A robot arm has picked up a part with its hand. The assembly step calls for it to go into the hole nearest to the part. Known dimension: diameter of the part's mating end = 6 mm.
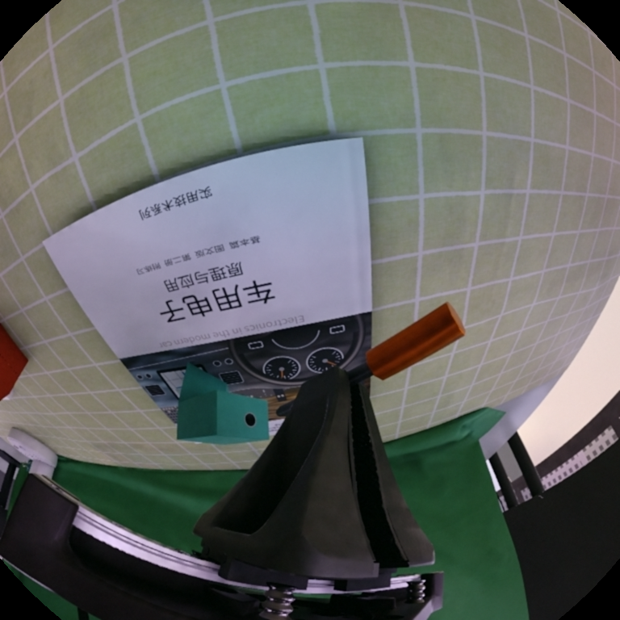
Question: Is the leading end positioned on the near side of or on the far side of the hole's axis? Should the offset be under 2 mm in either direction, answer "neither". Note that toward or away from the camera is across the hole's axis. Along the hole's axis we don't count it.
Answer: far side

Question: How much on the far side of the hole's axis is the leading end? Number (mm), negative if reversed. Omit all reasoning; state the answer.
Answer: 3

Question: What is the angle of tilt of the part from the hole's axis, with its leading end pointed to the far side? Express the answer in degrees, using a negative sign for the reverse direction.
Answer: 7

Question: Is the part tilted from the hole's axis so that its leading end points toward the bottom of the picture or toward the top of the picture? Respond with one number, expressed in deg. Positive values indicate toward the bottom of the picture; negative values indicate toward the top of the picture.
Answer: 7

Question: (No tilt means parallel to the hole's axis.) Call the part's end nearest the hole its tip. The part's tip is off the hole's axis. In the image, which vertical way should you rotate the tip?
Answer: Up
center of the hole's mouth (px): (250, 419)
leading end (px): (279, 412)
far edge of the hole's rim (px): (255, 418)
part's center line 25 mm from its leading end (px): (312, 397)
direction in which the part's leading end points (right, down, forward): [-0.66, 0.52, 0.54]
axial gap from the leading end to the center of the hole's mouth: 19 mm
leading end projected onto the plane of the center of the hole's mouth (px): (254, 418)
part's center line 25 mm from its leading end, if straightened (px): (319, 402)
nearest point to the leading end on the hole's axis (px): (275, 414)
